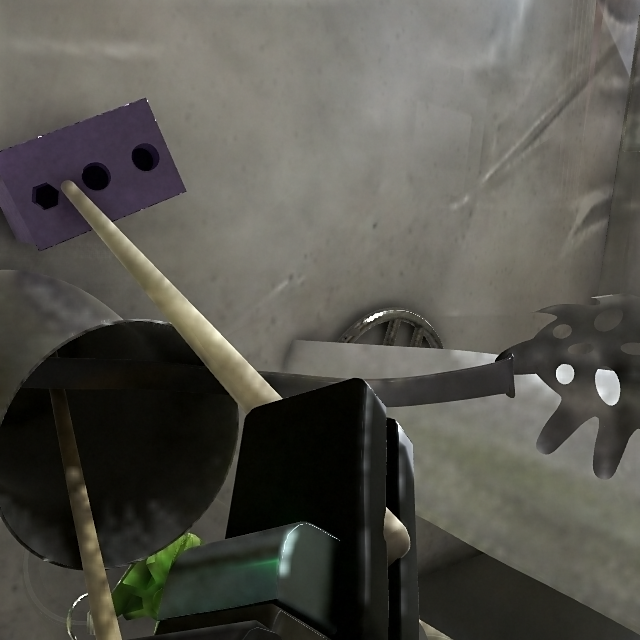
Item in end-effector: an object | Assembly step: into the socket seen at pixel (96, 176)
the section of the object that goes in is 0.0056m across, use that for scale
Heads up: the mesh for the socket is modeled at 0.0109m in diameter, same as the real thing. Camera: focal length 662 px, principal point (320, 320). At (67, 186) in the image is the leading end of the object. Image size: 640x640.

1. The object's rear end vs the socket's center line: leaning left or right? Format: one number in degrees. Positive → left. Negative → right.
-10
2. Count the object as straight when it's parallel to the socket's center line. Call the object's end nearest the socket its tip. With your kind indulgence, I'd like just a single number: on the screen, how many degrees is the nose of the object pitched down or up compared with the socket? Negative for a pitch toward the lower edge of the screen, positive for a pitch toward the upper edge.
+14°
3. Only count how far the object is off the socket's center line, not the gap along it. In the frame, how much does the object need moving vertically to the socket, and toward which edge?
4.0 mm, toward the top edge
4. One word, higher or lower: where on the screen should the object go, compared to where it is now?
higher
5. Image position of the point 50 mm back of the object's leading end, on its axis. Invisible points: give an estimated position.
(96, 218)
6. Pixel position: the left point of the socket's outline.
(81, 176)
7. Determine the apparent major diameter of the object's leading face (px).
15 px
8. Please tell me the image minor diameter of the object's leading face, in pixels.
14 px
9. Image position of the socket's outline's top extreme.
(95, 162)
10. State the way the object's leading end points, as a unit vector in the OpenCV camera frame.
[-0.49, -0.37, 0.79]
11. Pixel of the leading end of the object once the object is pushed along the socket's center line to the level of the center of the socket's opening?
(67, 186)
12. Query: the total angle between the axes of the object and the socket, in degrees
17 degrees
